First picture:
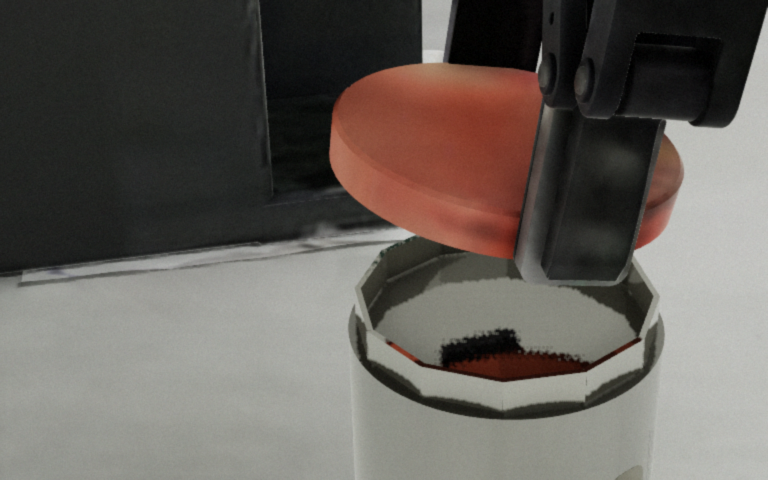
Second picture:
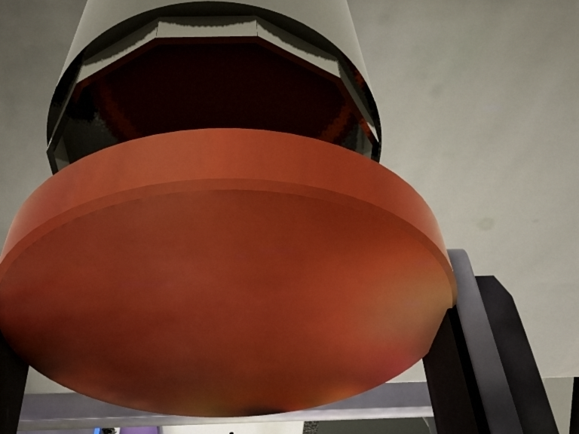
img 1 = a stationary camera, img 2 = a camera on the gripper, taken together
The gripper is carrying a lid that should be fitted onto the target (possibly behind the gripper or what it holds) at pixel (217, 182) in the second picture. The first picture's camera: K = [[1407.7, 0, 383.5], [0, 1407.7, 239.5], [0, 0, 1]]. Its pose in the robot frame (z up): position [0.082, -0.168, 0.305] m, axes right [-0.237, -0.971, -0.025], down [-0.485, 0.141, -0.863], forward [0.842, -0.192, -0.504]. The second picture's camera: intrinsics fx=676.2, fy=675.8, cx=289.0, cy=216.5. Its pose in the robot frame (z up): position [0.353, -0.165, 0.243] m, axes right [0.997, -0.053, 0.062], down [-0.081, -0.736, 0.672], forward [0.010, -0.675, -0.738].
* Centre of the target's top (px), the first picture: [505, 291]
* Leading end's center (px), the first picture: [500, 174]
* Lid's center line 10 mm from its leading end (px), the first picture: [508, 132]
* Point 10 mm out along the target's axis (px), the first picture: [506, 254]
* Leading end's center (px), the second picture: [230, 280]
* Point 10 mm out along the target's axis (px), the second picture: [216, 214]
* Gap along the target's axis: 29.0 mm
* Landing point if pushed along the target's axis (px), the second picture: [230, 178]
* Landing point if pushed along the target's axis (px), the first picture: [498, 285]
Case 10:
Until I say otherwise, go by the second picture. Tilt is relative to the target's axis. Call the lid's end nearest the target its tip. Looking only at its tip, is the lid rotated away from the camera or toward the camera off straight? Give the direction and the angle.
Toward the camera, 10°
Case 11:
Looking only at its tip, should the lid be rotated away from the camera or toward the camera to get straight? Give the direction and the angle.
Away from the camera, 10°
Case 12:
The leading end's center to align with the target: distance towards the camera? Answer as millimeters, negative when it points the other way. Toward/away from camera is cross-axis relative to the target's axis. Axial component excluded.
-1.2
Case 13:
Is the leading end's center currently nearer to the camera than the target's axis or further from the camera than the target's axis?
Nearer
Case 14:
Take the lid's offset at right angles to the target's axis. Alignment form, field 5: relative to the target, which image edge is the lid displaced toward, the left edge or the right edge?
Right edge
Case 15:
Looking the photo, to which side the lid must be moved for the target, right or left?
Left
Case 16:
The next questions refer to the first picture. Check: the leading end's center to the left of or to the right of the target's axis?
Left
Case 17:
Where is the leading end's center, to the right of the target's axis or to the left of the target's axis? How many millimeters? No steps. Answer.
Left, 1.7 mm
